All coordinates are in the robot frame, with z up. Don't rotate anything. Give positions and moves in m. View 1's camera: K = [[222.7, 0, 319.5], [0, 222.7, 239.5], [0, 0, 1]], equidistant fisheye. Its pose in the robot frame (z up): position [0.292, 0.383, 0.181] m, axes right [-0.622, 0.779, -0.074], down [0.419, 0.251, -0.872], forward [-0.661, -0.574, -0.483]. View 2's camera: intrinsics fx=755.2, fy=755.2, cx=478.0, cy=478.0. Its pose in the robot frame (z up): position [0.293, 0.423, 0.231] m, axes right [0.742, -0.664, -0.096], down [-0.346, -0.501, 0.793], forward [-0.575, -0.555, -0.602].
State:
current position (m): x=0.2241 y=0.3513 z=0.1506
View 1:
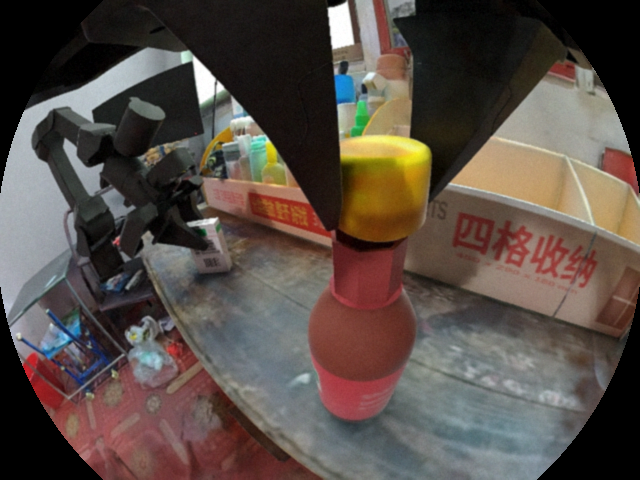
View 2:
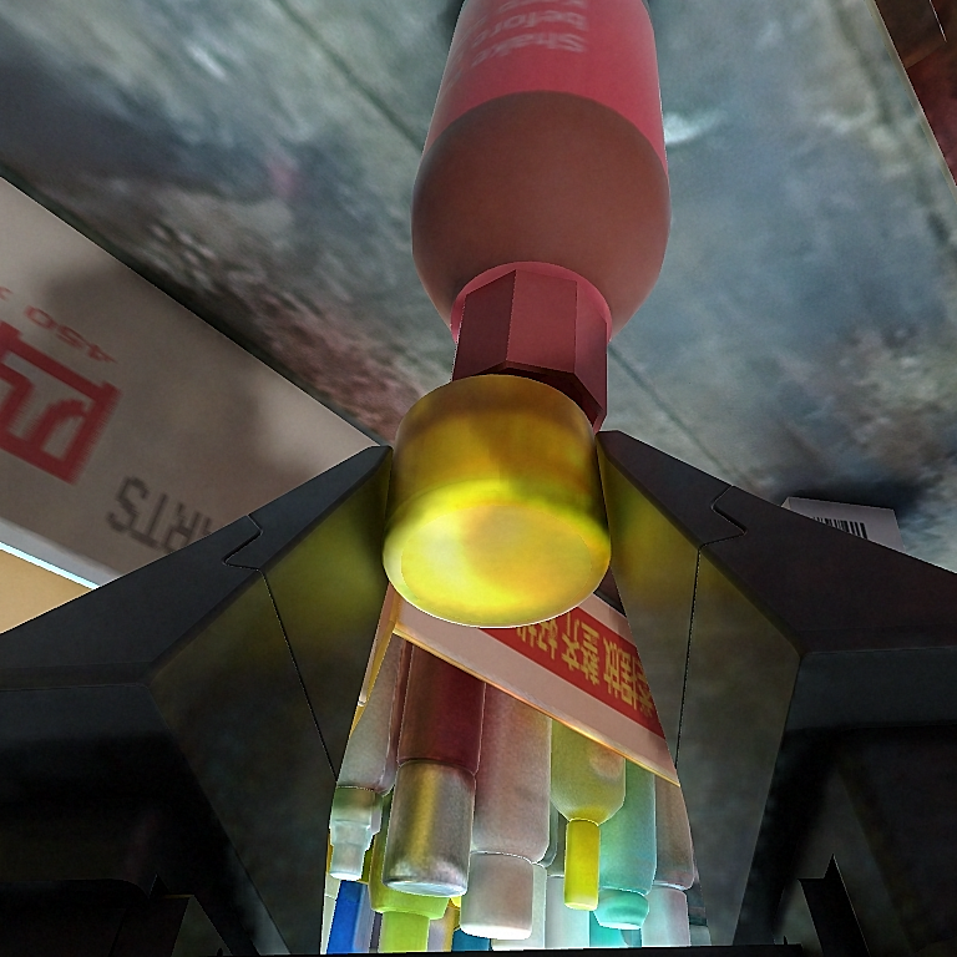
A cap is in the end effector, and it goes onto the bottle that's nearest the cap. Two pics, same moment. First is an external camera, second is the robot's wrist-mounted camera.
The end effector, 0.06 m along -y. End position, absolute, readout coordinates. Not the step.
x=0.2241 y=0.2913 z=0.1506
